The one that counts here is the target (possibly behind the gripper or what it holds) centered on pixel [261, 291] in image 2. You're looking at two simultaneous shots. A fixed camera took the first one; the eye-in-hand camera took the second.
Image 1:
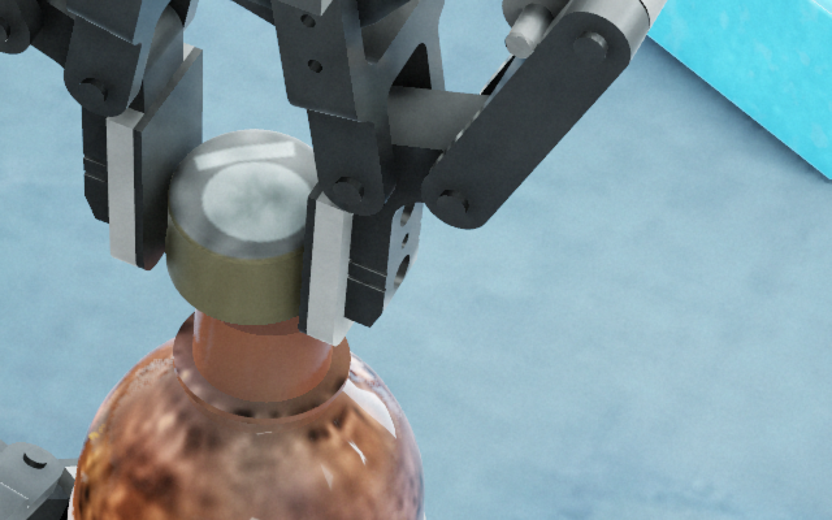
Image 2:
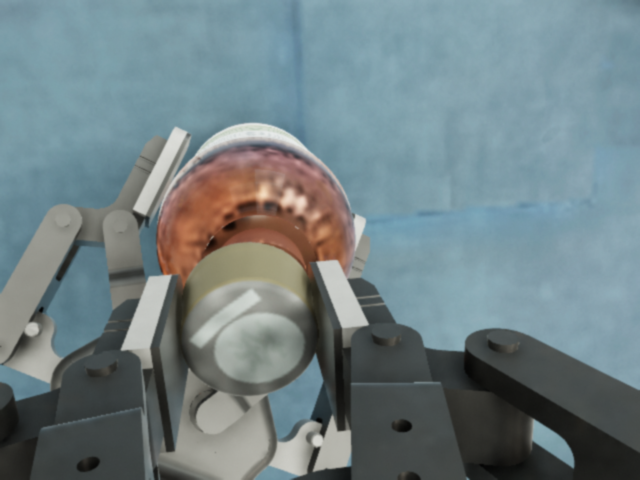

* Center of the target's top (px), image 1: (267, 285)
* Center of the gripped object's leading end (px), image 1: (254, 255)
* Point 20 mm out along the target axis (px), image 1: (274, 202)
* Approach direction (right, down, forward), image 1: [-0.09, 0.72, 0.68]
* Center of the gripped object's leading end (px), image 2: (248, 301)
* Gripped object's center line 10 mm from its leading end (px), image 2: (249, 323)
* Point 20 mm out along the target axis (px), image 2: (262, 321)
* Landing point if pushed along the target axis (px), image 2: (248, 293)
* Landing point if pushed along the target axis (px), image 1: (252, 280)
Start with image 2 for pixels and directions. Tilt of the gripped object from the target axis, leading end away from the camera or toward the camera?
Toward
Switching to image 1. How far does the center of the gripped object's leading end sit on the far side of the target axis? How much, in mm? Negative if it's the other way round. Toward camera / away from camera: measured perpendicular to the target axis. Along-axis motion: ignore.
1.1
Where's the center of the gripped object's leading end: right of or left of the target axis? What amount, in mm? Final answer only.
2.8 mm left
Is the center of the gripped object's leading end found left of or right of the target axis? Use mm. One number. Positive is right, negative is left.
-2.8
